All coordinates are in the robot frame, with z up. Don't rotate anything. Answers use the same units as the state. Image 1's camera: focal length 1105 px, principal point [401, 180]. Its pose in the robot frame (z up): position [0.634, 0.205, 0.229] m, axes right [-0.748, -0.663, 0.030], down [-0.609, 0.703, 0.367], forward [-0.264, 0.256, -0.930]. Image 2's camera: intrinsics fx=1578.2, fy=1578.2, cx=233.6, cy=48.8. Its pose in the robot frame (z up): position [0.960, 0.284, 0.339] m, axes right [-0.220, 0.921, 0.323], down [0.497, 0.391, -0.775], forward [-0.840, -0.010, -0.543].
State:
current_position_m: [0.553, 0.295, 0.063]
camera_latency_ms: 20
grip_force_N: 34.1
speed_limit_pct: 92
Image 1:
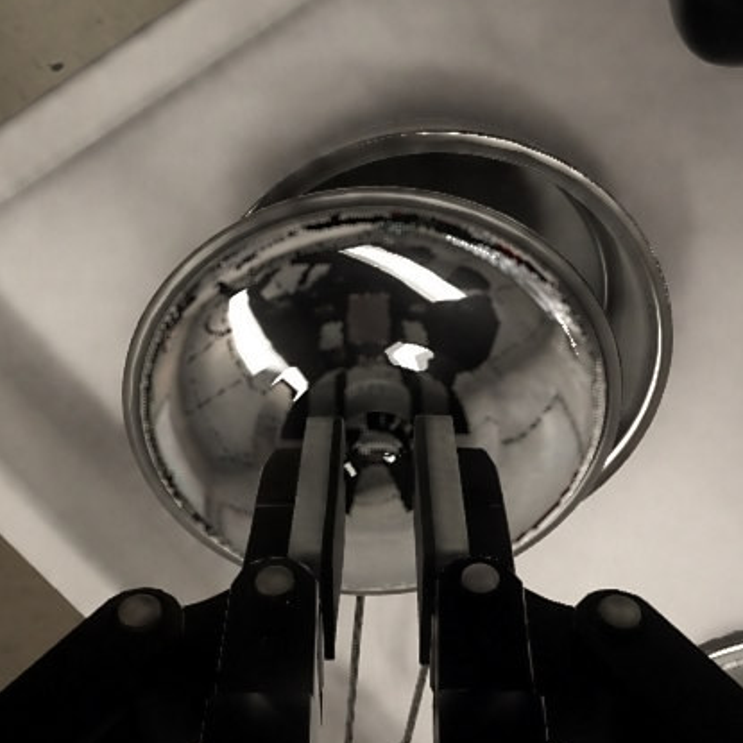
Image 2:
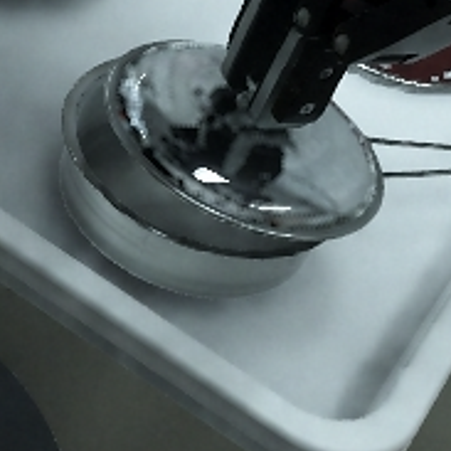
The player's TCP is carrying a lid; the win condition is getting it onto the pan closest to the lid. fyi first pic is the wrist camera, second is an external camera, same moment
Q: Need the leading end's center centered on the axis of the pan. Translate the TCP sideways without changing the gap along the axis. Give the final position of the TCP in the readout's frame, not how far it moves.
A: [0.545, 0.286, 0.063]
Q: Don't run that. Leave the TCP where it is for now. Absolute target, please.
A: [0.553, 0.295, 0.063]
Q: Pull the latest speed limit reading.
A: 92%
